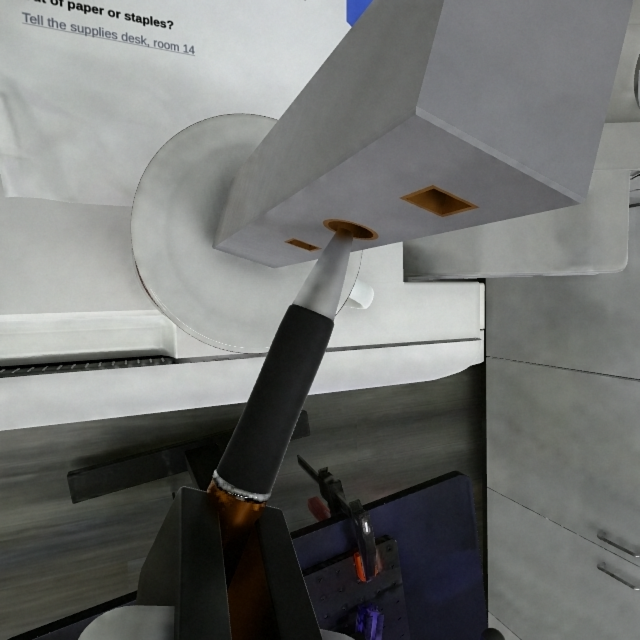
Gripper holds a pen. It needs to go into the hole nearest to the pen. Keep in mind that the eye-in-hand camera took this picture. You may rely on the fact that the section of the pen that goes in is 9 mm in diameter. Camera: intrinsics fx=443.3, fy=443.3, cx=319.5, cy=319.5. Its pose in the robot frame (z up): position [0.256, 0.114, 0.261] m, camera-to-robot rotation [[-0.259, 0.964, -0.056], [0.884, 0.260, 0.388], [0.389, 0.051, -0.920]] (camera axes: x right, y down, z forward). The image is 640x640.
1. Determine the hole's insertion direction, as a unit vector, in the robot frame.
[-1.00, 0.00, 0.00]

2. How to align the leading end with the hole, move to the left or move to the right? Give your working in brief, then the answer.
Leading end at (346, 231), hole at (350, 230)
Gap along the axis ≈ 0.5 mm
Pushed straight in, it lands at (346, 229)
Its miss has a component of 3.9 px to the left
Scale that way ≈ 4.84 px/mm
Offset = 3.9 / 4.84 = 0.8 mm
=> Right

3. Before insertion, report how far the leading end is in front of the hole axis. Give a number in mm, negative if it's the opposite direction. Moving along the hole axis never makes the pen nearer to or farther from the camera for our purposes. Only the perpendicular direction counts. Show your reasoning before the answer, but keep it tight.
Leading end at (346, 231), hole at (350, 230)
Gap along the axis ≈ 0.5 mm
Pushed straight in, it lands at (346, 229)
Its miss has a component of 0.4 px away from the viewer
Scale that way ≈ 1.3 px/mm
Offset = 0.4 / 1.3 = 0.3 mm
=> -0.3

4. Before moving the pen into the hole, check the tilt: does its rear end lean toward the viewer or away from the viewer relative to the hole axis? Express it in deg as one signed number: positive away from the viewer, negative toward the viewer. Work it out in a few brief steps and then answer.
If it were straight, the pen would be seen about 75° from end-on
It's seen about 75° from end-on
Its rear end leans 75 - 75 = 0°
=> 0

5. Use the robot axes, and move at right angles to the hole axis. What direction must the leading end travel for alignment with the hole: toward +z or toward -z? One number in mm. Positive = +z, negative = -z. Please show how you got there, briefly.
Move to the right ≈ 0.8 mm, along [0.00, 0.92, 0.40]
Move away from the viewer ≈ -0.3 mm, along [0.00, 0.40, -0.92]
z: 0.8 × 0.4 + -0.3 × -0.92 = 0.6 mm
=> +0.6

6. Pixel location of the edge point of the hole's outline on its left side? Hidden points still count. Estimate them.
(327, 224)

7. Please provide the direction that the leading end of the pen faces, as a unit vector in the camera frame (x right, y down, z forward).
[0.38, -0.92, 0.06]

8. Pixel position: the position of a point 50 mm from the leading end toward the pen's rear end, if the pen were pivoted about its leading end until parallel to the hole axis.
(282, 469)
